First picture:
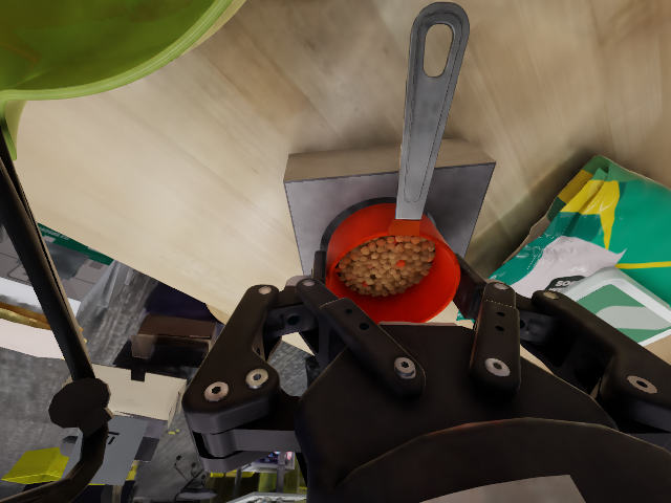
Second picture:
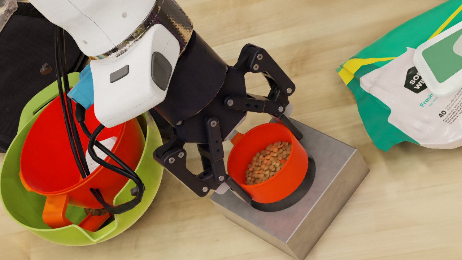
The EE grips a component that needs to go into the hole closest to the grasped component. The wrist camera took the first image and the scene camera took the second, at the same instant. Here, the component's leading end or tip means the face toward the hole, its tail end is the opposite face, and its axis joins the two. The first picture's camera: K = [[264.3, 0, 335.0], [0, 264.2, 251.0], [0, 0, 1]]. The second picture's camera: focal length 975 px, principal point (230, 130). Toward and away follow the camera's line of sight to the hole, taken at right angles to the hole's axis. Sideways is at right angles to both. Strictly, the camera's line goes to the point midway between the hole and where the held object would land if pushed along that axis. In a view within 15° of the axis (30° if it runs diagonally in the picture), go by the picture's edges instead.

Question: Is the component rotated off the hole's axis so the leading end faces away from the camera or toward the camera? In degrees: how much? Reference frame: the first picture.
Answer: 7° away

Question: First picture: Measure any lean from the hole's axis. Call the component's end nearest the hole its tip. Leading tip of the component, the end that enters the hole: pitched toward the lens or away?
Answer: Away

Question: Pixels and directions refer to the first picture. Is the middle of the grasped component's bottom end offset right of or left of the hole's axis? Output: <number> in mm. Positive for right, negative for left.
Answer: 1.8

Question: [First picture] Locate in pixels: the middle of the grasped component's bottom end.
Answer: (382, 253)

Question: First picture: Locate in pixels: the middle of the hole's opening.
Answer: (378, 249)

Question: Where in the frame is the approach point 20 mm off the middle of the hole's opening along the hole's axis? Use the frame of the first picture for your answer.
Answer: (384, 269)

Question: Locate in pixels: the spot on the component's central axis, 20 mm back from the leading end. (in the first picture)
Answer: (387, 273)

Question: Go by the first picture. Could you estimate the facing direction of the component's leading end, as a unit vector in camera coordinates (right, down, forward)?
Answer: [-0.01, -0.57, 0.82]

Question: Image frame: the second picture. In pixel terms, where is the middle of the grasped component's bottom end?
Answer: (276, 172)

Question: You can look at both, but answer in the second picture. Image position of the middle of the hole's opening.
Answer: (278, 177)

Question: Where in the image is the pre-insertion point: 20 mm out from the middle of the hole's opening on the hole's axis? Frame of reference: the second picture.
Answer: (270, 166)

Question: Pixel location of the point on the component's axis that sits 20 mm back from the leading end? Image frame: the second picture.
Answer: (266, 161)

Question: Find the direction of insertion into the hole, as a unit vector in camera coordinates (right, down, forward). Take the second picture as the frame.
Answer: [0.42, 0.55, 0.72]

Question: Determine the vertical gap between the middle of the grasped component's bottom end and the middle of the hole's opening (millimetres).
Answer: 6.2

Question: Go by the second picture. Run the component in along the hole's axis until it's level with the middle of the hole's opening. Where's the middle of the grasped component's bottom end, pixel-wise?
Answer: (278, 175)

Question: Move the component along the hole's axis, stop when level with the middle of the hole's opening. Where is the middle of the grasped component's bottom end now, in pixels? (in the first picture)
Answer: (380, 247)

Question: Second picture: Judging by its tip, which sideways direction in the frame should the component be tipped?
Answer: Left

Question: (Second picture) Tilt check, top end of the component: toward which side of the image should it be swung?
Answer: Right
